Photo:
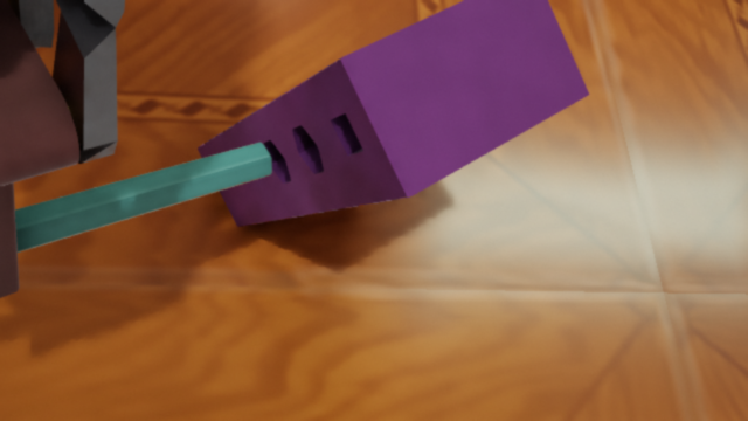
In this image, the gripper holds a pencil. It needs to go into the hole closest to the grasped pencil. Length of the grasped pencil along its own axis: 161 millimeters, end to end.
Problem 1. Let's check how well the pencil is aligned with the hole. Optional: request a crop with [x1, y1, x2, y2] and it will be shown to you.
[140, 30, 370, 260]
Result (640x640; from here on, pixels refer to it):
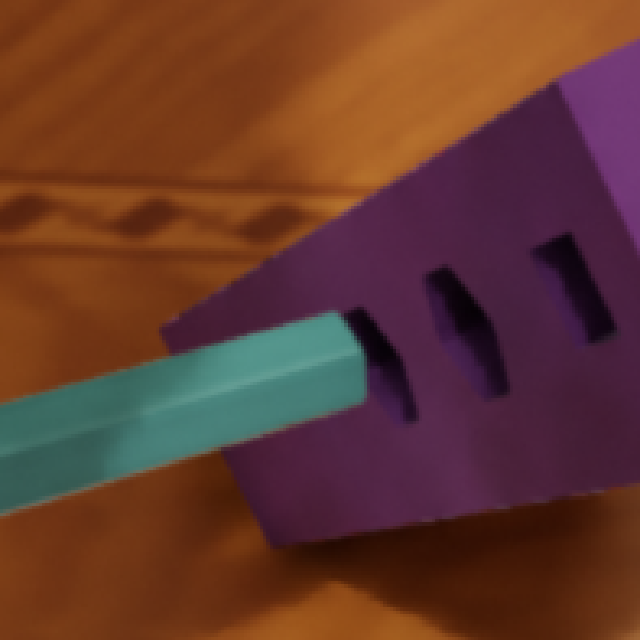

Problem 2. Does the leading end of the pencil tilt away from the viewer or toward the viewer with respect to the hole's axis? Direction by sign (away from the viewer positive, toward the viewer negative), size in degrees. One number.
11

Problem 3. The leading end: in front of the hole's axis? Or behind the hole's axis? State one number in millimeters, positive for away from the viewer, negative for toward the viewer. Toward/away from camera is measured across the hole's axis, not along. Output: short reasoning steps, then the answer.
Leading end at (342, 360), hole at (466, 334)
Gap along the axis ≈ 10.8 mm
Pushed straight in, it lands at (450, 305)
Its miss has a component of 0.6 px away from the viewer
Scale that way ≈ 4.22 px/mm
Offset = 0.6 / 4.22 = 0.1 mm
Answer: 0.1
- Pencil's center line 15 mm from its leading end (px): (183, 406)
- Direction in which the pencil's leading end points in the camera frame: [0.77, -0.28, 0.57]
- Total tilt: 14°
